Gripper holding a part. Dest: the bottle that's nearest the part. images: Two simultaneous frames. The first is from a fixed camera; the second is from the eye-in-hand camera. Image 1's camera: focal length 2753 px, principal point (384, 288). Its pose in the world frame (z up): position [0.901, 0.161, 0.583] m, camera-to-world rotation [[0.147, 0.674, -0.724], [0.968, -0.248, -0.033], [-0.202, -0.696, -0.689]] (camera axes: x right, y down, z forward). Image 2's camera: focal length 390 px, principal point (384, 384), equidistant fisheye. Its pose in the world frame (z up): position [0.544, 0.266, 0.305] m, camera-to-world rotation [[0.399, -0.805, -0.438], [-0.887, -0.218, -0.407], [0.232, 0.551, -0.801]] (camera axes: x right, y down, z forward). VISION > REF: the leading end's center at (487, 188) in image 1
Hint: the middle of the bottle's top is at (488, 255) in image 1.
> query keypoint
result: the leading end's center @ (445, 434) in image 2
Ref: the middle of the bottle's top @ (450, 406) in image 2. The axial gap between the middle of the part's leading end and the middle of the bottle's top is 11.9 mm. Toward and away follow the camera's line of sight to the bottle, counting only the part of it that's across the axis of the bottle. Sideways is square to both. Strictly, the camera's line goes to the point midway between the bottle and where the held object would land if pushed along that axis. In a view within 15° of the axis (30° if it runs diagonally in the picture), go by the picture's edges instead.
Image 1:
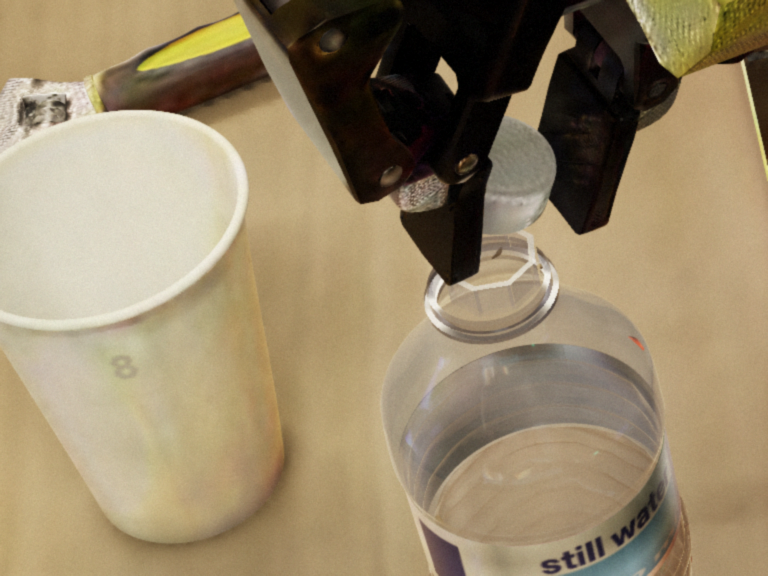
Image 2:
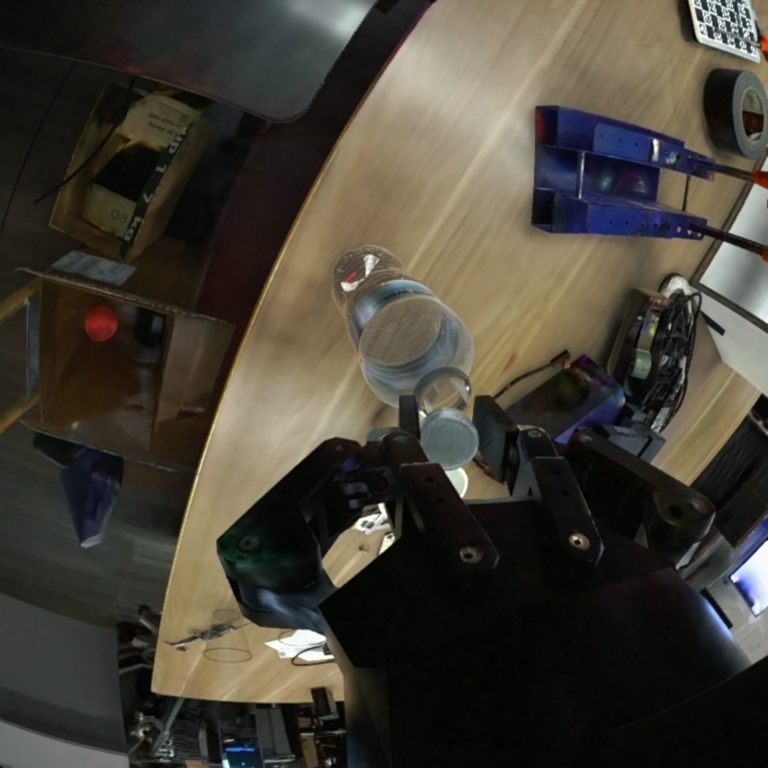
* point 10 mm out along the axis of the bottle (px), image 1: (480, 222)
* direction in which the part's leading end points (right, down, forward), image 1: [-0.09, 0.62, 0.78]
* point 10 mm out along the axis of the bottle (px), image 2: (458, 419)
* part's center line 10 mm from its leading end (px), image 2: (449, 445)
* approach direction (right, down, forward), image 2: [-0.23, -0.55, 0.80]
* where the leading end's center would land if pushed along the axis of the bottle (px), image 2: (436, 418)
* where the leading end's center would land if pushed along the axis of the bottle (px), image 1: (497, 228)
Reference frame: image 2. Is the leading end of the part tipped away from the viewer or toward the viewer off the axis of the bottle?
away
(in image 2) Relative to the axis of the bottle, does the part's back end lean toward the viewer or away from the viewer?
toward
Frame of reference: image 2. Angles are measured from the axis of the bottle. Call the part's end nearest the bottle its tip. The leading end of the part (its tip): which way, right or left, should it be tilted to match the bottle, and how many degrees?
Left, 2.3°
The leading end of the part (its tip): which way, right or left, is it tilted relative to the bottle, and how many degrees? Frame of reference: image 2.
Right, 2.3°
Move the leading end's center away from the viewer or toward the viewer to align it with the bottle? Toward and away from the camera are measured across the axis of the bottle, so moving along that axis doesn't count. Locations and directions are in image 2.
toward
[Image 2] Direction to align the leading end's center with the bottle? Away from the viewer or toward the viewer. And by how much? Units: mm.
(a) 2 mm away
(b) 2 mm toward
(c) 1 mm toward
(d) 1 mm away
b
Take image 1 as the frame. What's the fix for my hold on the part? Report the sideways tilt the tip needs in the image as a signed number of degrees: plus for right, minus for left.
15.6°
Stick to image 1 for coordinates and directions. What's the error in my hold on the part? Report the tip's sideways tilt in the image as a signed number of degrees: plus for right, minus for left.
-15.6°
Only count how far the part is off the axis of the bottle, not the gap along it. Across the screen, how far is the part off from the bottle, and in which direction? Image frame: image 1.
3 mm to the right
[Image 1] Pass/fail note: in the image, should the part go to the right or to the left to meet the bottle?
To the left
